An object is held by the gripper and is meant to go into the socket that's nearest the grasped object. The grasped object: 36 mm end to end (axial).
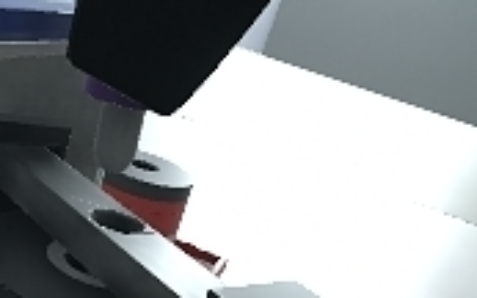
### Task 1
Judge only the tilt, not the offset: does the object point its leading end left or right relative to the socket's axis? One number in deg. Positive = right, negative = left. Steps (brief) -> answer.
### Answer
Leading end at (110,168)
10 mm back along its center line: (121,120)
If it were straight, that would be at (124,121)
The difference has a component of 3.5 px left
At about 5.16 px/mm, that's 3.5 / 5.16 = 0.7 mm
Its upper end leans asin(0.7 / 10) = 4° that way, so its leading end points right
Answer: +4

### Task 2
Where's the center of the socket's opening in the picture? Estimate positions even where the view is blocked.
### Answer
(117,221)

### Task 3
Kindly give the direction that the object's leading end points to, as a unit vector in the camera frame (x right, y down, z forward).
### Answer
[-0.22, 0.93, 0.30]

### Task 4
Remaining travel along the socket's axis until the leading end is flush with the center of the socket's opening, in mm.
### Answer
10.3 mm

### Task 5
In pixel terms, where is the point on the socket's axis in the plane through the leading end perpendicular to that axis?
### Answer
(131,174)

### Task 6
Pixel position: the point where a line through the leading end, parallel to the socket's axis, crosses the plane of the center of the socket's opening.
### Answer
(97,215)

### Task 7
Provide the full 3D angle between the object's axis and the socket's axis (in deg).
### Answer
4°
